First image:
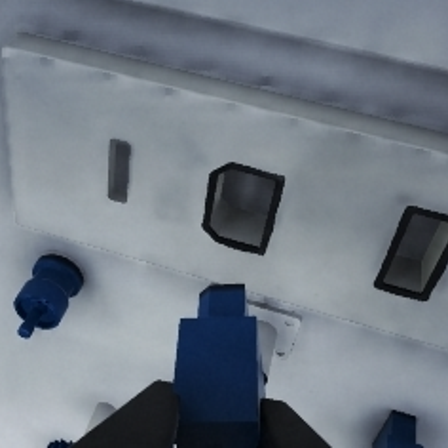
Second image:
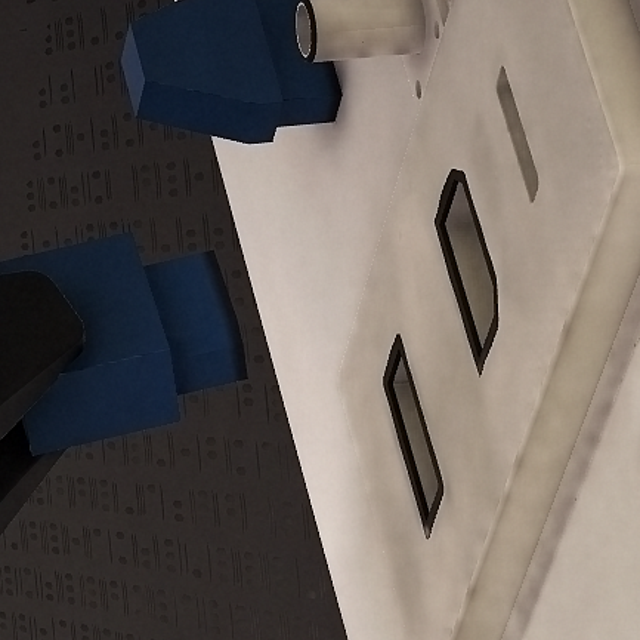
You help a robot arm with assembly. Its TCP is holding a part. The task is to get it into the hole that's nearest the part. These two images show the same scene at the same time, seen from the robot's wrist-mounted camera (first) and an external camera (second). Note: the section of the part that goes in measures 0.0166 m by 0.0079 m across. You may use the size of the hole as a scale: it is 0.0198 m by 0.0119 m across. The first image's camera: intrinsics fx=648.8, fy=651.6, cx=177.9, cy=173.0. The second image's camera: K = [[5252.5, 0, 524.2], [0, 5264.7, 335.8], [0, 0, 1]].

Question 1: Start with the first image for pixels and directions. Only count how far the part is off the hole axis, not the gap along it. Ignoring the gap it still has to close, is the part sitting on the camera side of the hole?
Yes

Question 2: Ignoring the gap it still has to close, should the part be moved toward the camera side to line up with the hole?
No

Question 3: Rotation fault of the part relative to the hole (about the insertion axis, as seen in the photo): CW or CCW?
CCW

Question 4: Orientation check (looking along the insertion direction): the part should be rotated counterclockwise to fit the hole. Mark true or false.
False

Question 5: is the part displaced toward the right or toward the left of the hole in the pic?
toward the right

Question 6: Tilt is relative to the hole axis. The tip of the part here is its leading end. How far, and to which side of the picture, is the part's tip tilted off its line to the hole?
11° to the left

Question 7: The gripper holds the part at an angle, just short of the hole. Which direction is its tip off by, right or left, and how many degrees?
Left, 11 degrees

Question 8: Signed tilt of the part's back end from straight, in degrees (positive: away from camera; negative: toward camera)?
-2°

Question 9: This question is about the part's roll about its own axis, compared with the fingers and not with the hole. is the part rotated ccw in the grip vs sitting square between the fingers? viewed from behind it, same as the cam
yes

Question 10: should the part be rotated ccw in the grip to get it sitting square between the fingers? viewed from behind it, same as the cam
no

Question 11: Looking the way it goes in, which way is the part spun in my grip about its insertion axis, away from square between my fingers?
Counterclockwise
